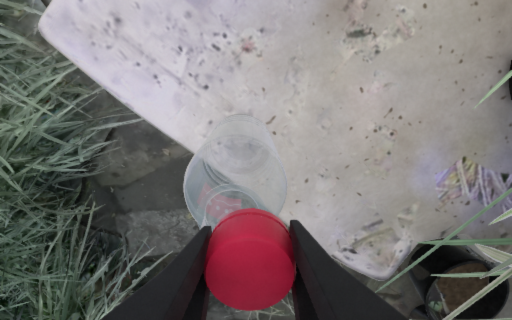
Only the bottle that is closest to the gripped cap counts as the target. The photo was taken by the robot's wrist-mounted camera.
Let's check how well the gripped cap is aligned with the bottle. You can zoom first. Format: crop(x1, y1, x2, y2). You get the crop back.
crop(160, 160, 320, 320)
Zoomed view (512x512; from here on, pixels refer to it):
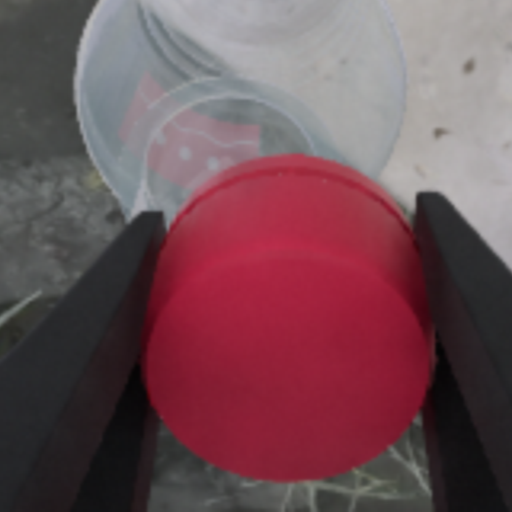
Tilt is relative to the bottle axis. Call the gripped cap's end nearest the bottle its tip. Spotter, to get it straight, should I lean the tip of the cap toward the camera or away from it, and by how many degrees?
Away from the camera, 3.0°
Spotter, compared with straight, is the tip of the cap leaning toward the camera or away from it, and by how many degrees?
Toward the camera, 3.0°
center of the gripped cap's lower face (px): (290, 270)
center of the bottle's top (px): (223, 240)
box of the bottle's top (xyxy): [127, 151, 319, 323]
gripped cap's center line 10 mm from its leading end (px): (288, 323)
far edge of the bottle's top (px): (219, 325)
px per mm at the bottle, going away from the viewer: 6.9
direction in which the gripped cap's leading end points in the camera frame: [0.00, -0.31, 0.95]
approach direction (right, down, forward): [-0.02, -0.26, 0.97]
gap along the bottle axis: 7.0 mm
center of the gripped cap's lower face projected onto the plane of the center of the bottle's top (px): (289, 240)
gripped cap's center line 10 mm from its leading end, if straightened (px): (290, 319)
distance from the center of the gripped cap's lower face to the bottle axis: 8.6 mm
